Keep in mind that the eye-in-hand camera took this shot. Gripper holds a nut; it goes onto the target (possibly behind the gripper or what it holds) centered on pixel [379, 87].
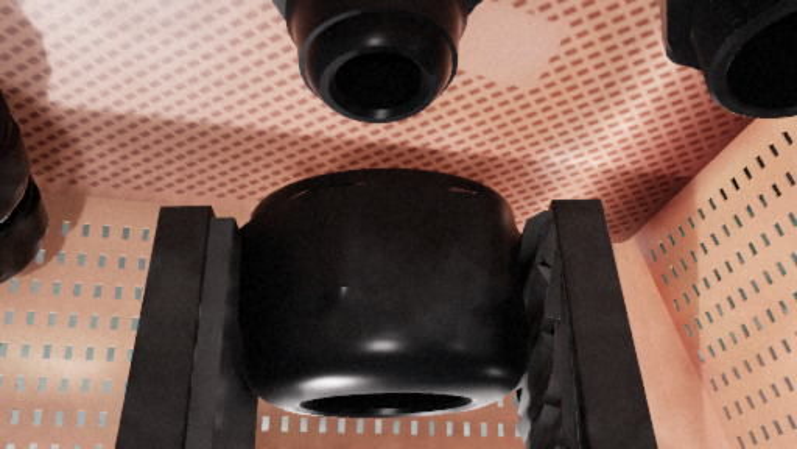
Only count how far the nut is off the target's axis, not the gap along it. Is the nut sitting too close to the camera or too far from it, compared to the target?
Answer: Too close
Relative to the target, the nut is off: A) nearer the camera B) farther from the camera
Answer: A
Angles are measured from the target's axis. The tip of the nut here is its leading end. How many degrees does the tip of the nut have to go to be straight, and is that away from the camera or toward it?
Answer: 9°, away from the camera
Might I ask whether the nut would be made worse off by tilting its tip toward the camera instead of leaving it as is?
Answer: Yes
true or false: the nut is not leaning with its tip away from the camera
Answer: true
